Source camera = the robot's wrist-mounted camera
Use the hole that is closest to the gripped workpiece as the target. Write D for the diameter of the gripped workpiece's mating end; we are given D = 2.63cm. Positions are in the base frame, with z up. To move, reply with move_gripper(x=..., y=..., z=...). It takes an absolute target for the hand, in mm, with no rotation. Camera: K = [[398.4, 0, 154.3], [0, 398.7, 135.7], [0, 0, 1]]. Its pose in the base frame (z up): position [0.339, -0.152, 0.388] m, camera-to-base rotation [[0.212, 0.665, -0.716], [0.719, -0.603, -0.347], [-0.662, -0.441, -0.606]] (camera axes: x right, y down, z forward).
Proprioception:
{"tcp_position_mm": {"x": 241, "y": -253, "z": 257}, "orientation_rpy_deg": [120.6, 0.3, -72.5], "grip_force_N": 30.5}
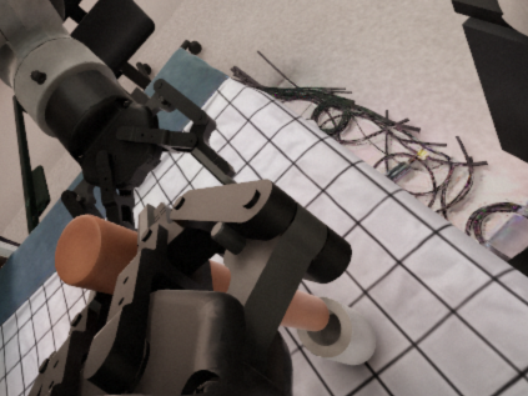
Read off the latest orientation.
[120.6, 0.3, -72.5]

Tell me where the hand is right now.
{"x": 241, "y": -253, "z": 257}
